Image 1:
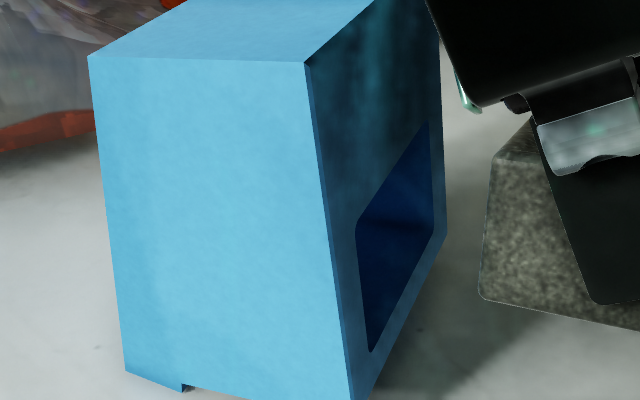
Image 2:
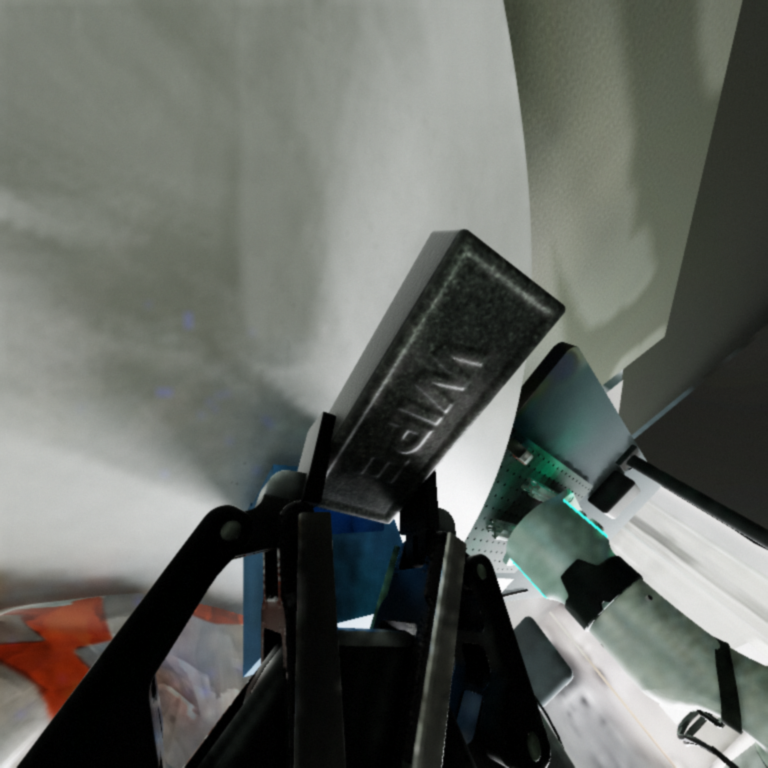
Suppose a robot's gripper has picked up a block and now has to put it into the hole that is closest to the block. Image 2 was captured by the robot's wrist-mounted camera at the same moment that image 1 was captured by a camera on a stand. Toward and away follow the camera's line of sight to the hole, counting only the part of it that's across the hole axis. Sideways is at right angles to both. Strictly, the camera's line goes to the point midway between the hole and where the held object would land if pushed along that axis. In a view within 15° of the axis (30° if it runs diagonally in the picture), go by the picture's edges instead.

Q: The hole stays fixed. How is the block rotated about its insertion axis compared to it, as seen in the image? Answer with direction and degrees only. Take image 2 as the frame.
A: clockwise 14 degrees
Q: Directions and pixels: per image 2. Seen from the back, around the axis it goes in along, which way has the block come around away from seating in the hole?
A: Clockwise
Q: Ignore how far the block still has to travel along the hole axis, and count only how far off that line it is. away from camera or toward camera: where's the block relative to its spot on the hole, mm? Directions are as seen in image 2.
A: toward camera, 11 mm
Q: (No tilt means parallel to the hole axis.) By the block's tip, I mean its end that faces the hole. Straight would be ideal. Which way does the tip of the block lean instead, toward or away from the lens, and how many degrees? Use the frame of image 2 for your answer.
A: Toward the lens, 3°
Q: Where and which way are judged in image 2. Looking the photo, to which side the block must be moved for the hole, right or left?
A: Right
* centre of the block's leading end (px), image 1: (506, 195)
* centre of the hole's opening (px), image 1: (400, 228)
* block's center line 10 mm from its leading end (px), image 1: (552, 202)
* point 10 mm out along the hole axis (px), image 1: (443, 233)
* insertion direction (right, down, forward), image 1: [-0.91, -0.10, 0.40]
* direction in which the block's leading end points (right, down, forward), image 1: [-0.91, -0.16, 0.39]
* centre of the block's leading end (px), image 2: (345, 489)
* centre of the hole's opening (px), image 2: (341, 504)
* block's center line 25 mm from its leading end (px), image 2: (367, 456)
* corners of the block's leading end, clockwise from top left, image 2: (303, 455), (381, 479), (389, 526), (295, 503)
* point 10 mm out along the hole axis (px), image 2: (349, 494)
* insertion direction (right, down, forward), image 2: [-0.50, 0.76, 0.40]
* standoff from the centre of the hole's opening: 22 mm
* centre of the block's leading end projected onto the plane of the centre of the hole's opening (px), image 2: (327, 513)
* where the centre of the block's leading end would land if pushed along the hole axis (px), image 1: (412, 186)
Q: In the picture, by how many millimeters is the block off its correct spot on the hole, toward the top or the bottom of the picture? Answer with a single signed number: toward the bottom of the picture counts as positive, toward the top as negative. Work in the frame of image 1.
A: -10 mm
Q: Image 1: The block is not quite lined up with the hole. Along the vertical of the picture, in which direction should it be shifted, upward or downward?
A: Downward
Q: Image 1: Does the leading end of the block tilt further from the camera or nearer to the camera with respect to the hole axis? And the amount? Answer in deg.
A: 1° nearer
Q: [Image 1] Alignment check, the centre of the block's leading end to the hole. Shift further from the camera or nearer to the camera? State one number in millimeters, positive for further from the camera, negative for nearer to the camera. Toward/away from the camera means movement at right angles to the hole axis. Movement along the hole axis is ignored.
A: -6
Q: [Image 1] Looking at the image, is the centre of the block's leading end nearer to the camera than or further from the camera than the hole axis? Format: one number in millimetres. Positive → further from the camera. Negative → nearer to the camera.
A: 6
